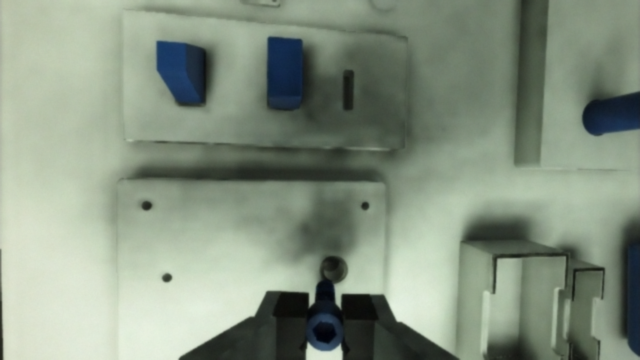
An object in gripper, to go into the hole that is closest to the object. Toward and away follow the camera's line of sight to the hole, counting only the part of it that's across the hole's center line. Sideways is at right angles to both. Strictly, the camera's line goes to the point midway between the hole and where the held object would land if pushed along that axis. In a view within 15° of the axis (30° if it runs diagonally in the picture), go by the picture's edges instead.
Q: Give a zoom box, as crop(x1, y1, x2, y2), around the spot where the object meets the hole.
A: crop(270, 240, 370, 340)
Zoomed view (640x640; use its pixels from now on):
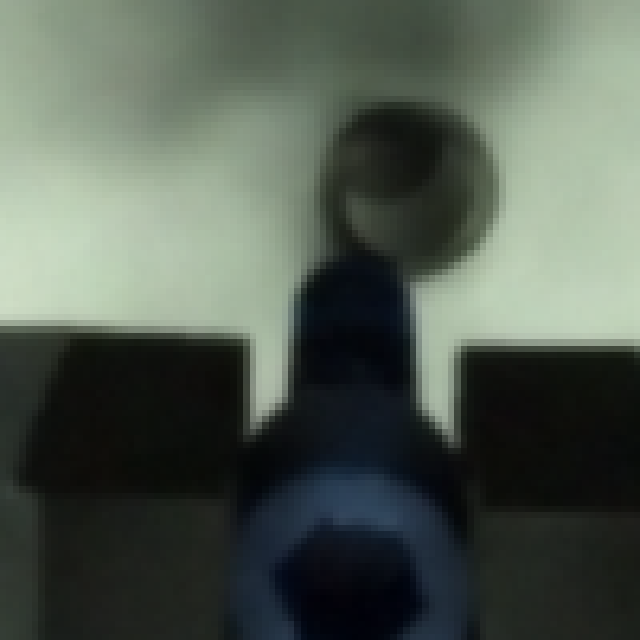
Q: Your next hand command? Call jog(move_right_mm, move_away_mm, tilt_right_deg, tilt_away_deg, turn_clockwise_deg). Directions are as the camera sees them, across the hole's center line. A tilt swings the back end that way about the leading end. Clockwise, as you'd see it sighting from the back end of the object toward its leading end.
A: jog(6.4, -4.7, 9, 3, 0)
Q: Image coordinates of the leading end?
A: [353, 311]
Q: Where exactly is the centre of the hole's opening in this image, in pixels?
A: [410, 197]
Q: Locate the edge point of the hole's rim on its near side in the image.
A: [388, 138]
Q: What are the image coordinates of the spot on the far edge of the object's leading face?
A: [374, 368]
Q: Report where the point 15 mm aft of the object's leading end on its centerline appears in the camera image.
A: [349, 438]
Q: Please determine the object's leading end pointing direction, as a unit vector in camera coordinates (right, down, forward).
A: [0.04, -0.04, 1.00]
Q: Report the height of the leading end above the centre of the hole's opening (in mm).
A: 2.2
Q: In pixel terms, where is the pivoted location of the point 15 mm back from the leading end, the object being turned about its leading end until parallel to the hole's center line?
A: [392, 437]
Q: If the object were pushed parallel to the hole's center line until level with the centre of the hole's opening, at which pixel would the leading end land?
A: [348, 295]
